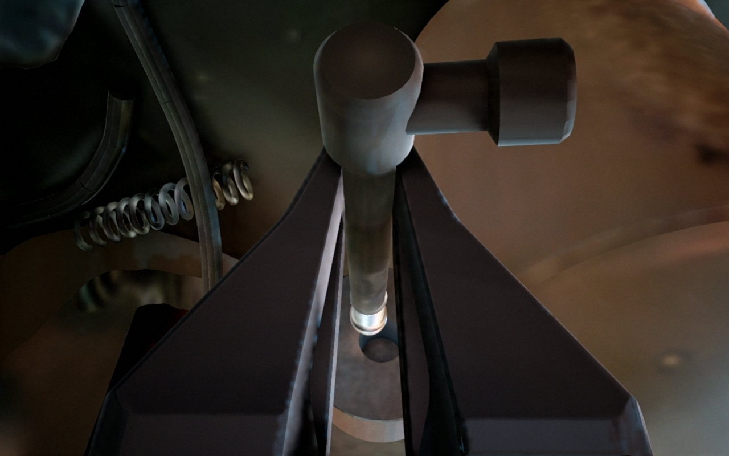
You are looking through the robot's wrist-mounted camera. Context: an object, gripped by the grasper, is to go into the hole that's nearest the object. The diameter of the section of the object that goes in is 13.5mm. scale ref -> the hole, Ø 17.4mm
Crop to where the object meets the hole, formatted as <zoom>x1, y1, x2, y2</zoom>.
<zoom>300, 230, 470, 400</zoom>
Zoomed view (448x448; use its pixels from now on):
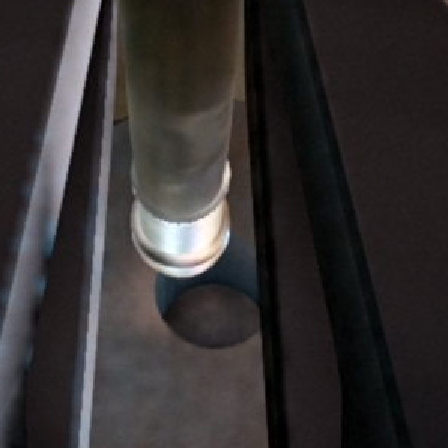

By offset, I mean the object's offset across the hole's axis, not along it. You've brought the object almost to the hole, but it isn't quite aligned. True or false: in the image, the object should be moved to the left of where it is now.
False

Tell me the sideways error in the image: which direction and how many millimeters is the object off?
Left, 5.0 mm

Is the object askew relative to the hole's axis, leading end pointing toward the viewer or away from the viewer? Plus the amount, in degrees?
away, 6°

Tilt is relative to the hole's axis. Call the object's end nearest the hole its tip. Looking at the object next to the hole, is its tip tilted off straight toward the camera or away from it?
Its tip is tilted off away from the camera.

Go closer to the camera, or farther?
Closer.
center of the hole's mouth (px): (214, 289)
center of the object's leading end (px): (180, 233)
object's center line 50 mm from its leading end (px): (180, 128)
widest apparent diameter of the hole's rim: 122 px
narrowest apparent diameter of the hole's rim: 117 px
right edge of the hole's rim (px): (275, 289)
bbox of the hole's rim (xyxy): [154, 231, 275, 349]
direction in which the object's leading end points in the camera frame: [0.01, 0.37, 0.93]
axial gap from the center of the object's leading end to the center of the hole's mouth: 7.7 mm
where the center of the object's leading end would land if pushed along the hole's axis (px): (180, 251)
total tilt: 6°
